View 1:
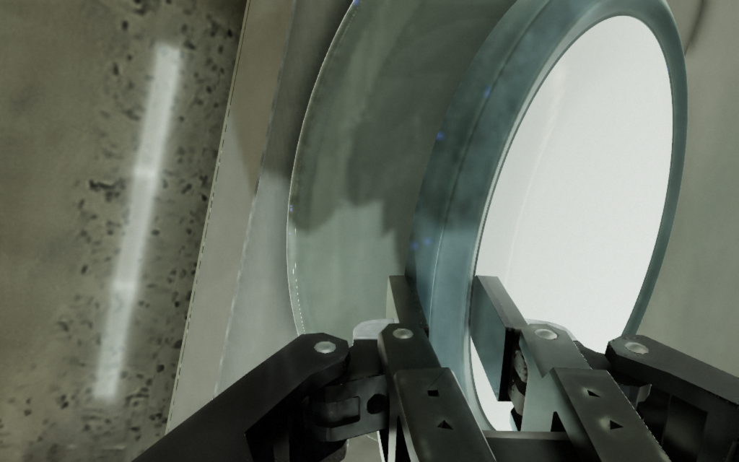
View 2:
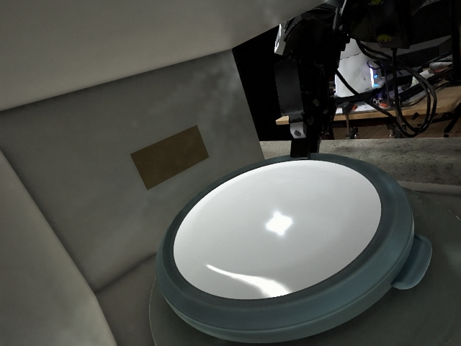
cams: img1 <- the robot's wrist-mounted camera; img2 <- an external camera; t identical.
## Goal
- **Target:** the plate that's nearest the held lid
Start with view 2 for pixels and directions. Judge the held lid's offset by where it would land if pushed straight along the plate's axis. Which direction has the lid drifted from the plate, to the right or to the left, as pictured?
It has drifted to the left.
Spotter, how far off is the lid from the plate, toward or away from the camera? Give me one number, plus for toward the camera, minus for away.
-6.1 mm
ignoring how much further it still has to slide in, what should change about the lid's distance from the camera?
make it closer
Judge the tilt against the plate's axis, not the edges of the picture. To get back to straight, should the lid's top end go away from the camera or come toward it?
Away
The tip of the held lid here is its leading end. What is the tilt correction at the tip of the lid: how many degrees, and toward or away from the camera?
5.6° toward the camera
